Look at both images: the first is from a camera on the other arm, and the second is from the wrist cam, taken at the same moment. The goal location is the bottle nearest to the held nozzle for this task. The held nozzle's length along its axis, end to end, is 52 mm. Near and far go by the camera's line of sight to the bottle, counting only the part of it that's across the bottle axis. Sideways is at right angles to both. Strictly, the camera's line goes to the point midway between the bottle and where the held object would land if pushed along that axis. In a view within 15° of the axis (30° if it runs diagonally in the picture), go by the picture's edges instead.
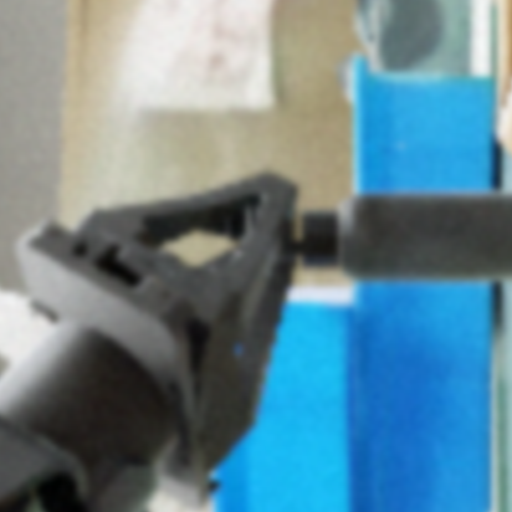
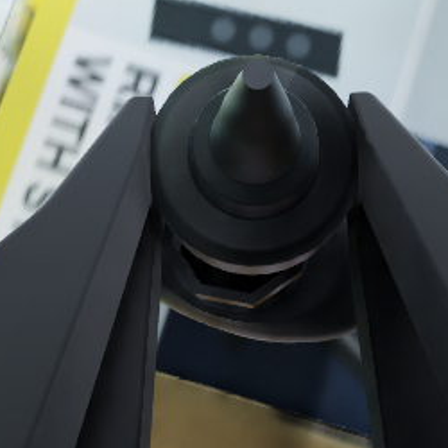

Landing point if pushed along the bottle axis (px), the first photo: (300,221)
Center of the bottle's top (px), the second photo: (237,228)
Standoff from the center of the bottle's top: 2.2 mm
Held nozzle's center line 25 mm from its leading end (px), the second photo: (255,141)
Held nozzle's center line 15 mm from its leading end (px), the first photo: (254,221)
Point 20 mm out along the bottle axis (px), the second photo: (233,207)
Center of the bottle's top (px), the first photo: (300,239)
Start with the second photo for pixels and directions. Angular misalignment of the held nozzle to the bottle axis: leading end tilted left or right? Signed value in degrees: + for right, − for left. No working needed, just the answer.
-0.7
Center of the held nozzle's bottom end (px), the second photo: (253,178)
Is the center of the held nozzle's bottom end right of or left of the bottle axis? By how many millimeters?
Right, 2.2 mm
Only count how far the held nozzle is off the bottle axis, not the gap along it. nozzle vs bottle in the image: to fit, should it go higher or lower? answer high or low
low
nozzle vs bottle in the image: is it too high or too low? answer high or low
high
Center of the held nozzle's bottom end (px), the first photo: (294,221)
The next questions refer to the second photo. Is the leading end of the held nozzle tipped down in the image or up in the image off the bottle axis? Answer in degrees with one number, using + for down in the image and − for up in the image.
-0.6
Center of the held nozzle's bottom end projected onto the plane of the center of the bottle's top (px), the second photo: (253,181)
